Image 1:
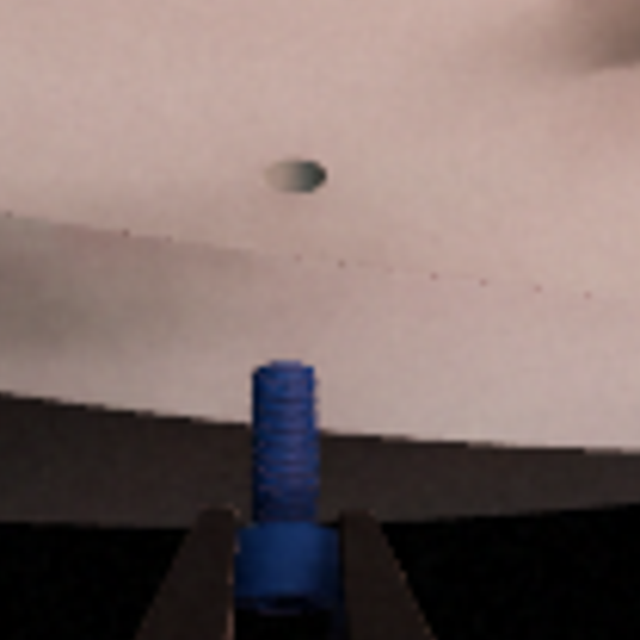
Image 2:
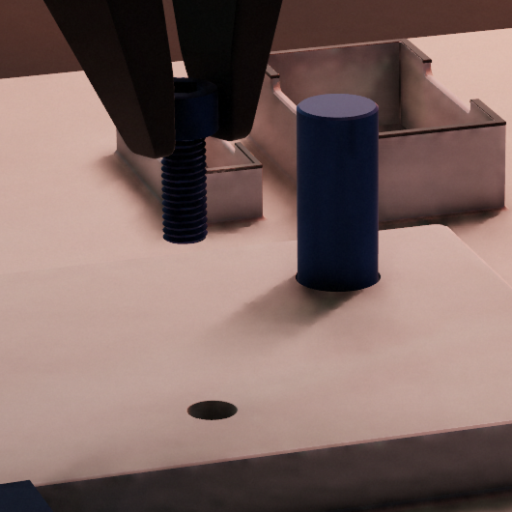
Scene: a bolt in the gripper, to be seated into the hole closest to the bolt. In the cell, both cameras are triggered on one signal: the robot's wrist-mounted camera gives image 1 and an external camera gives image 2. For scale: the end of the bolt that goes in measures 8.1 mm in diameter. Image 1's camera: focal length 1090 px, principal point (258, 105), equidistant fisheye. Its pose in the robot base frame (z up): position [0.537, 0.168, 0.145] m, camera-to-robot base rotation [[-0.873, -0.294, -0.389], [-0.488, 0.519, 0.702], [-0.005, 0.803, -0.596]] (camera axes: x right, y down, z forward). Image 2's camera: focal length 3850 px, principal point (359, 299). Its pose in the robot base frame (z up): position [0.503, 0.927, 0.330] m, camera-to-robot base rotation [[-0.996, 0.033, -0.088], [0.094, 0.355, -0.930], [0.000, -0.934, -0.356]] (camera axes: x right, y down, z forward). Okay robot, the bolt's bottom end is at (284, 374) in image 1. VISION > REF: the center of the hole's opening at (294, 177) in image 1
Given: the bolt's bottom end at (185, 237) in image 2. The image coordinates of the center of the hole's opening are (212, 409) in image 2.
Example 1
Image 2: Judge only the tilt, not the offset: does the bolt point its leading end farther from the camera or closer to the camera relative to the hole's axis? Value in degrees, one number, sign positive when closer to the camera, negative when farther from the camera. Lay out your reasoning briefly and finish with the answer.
If it were straight, the bolt would be seen about 70° from end-on
It's seen about 70° from end-on
Its rear end leans 70 - 70 = 0°
Answer: 0

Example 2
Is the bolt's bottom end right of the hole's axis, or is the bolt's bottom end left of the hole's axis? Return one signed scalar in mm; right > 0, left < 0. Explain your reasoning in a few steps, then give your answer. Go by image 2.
Leading end at (185, 237), hole at (212, 409)
Gap along the axis ≈ 32.1 mm
Pushed straight in, it lands at (188, 402)
Its miss has a component of 24.0 px left
Scale that way ≈ 5.48 px/mm
Offset = 24.0 / 5.48 = 4.4 mm
Answer: -4.4

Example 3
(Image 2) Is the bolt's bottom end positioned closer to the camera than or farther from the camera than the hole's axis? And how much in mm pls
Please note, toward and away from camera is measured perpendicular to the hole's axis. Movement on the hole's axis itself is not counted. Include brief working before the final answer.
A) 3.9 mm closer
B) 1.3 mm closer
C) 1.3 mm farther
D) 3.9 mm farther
Image 2: leading end at (185, 237), hole at (212, 409)
Image 1: leading end at (284, 374), hole at (294, 177)
Let g be the gap along the axis, d the offset away from image 2's camera, and s the offset to the right in image 2
s ≈ -4.4 mm
In image 2 it looks 31.1 mm out along the axis: 0.92 g + 0.38 d = 31.1
In image 1 it looks 24.0 mm out along the axis: 0.84 g - 0.45 d + 0.3 s = 24.0
Solving: g = 32.2 mm, d = 3.9 mm
Answer: D

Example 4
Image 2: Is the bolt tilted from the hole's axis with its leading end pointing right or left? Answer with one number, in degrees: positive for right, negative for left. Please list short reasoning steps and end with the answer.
Leading end at (185, 237)
20 mm back along its center line: (183, 132)
If it were straight, that would be at (183, 132)
The difference has a component of 0.4 px left
At about 5.61 px/mm, that's 0.4 / 5.61 = 0.1 mm
Its rear end leans asin(0.1 / 20) = 0° that way
Answer: 0
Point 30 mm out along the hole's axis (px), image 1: (297, 375)
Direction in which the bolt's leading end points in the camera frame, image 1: [0.01, -0.80, 0.60]
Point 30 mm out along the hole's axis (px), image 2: (209, 255)
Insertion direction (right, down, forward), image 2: [0.00, 0.93, 0.36]
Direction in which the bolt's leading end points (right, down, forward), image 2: [0.00, 0.93, 0.36]
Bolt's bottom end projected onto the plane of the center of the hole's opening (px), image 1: (282, 155)

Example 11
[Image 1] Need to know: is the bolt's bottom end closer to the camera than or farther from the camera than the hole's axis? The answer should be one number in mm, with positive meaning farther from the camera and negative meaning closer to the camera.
-5.5
